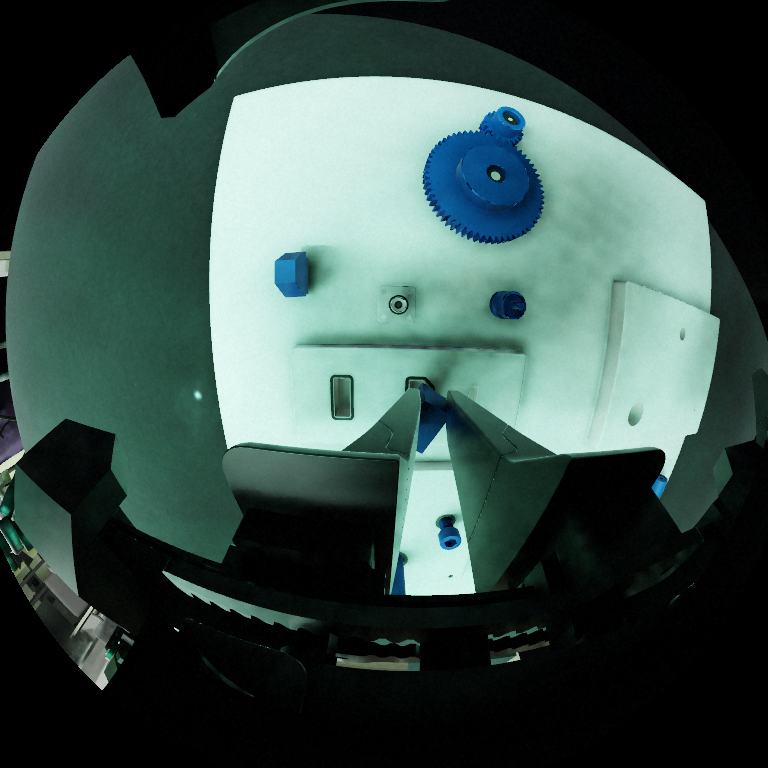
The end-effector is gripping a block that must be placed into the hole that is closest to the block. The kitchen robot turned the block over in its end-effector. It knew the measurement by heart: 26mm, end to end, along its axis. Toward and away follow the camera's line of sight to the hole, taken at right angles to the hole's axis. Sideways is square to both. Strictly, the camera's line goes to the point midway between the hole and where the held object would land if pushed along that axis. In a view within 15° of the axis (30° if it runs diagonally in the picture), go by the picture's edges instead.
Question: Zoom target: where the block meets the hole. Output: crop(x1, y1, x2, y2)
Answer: crop(380, 350, 480, 450)
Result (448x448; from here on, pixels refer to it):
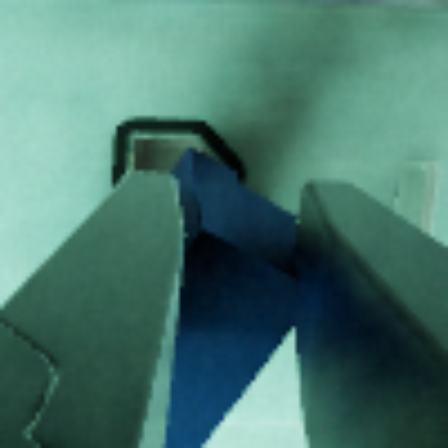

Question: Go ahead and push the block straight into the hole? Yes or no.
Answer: No. Tilt the block's back end 6 deg right and 4 deg towards the camera, pivoting on its leading end. Then push it straight in.
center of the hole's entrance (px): (176, 221)
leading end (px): (179, 225)
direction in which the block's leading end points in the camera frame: [0.06, -0.37, 0.93]
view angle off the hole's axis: 21 deg
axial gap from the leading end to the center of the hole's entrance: 2.9 mm
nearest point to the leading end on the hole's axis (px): (179, 230)
